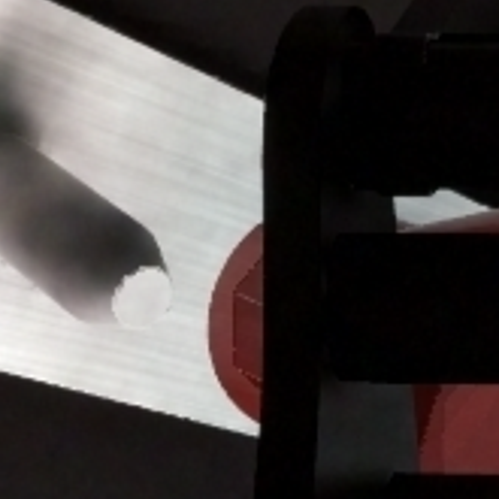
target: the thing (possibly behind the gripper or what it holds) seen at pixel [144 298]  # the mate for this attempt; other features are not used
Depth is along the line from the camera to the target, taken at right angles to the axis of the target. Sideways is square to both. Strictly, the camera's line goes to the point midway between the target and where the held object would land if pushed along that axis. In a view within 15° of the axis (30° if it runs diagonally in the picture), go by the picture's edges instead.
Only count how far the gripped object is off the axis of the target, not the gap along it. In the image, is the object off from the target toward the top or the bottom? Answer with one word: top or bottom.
top
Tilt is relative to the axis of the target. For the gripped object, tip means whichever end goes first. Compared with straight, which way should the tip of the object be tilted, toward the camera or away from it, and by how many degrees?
Toward the camera, 13°
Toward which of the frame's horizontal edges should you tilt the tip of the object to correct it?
Toward the top edge
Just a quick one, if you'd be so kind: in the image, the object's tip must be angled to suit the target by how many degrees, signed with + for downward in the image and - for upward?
-6°
